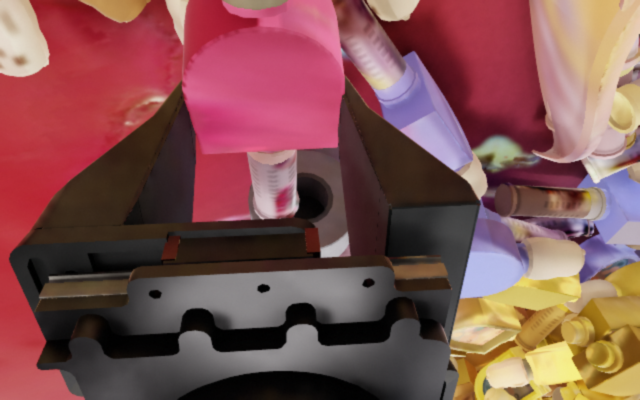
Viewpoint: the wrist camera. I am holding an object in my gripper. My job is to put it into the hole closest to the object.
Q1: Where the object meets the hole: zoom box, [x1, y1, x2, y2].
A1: [170, 110, 330, 270]
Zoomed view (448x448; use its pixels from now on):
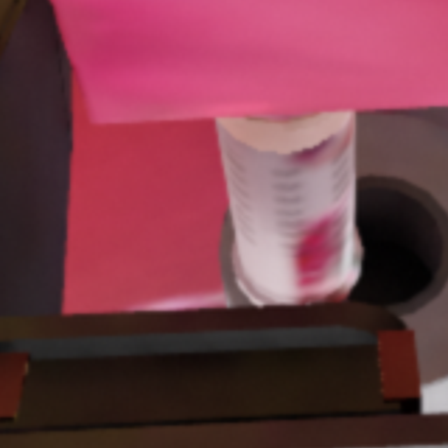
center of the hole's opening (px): (377, 246)
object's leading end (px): (297, 260)
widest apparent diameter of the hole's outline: 133 px
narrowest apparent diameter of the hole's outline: 118 px
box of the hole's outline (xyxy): [311, 187, 442, 306]
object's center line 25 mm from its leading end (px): (292, 196)
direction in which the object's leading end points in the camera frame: [-0.04, 0.43, 0.90]
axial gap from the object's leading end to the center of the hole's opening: 1 mm
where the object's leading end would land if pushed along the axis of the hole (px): (298, 263)
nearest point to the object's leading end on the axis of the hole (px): (377, 243)
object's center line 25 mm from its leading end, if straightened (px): (293, 195)
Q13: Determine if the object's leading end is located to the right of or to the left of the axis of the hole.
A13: left
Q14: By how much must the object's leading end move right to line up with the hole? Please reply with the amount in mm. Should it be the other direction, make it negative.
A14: 14
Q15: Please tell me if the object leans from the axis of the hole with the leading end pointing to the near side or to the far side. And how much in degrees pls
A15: 0 degrees
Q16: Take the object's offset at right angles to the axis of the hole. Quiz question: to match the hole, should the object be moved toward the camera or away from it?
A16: Away from it
